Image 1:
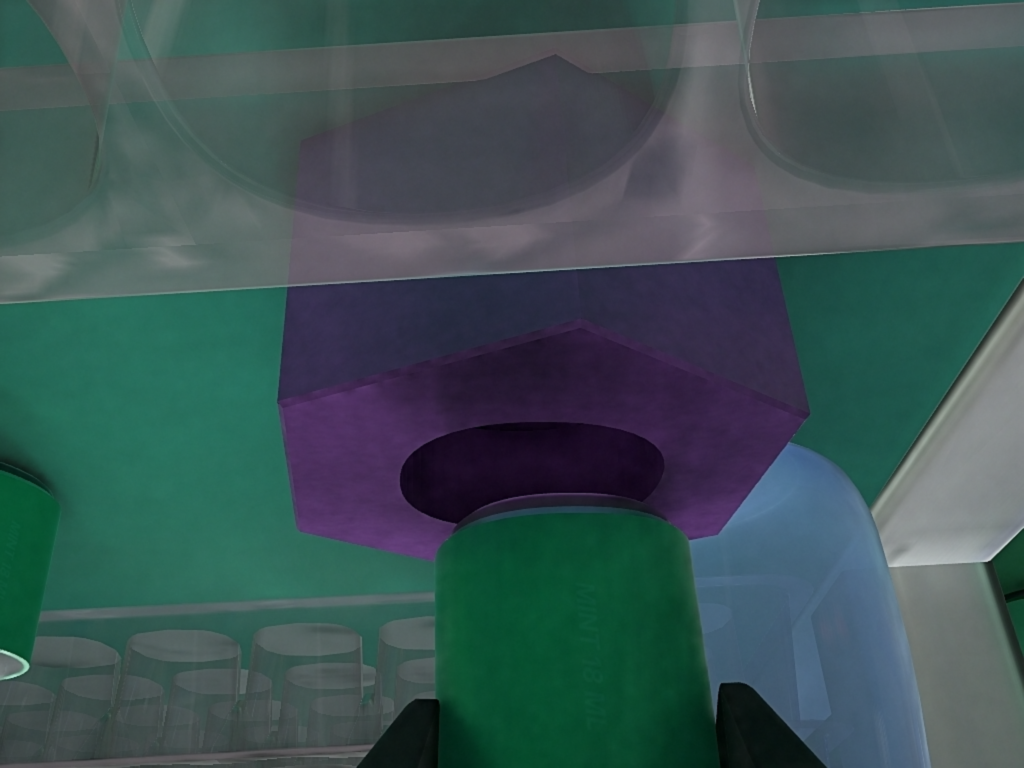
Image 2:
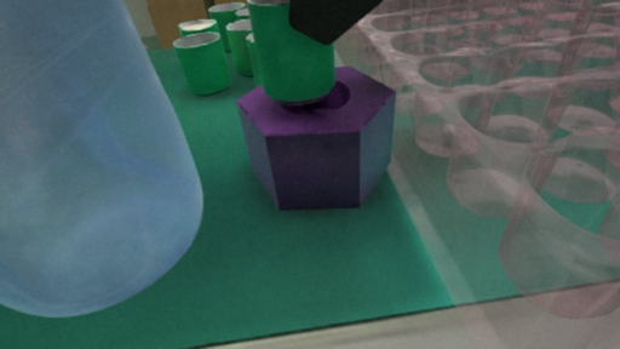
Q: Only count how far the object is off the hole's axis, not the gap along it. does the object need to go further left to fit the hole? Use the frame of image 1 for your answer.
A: yes

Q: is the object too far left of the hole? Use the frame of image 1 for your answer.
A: no

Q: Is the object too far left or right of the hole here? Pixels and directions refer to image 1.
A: right

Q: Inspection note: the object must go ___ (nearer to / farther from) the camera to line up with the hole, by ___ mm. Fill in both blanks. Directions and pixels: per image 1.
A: Nearer to, 5.7 mm

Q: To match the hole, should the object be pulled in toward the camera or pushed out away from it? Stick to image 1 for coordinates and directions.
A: Pulled in
